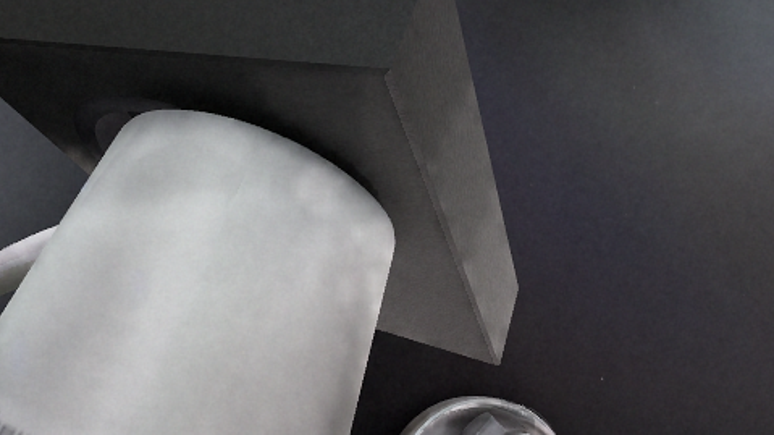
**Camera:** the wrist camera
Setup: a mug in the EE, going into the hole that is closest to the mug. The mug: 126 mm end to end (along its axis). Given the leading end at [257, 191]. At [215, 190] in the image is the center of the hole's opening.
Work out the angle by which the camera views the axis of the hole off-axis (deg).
72

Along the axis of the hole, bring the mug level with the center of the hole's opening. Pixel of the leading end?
[262, 179]

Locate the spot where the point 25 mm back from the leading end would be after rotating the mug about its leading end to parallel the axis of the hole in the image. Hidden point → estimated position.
[215, 285]

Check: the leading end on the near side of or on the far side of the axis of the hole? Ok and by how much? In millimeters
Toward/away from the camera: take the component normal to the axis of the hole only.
23.1 mm to the near side

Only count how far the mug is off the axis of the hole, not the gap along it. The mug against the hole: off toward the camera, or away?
toward the camera

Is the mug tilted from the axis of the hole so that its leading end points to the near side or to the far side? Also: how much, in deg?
1° to the far side
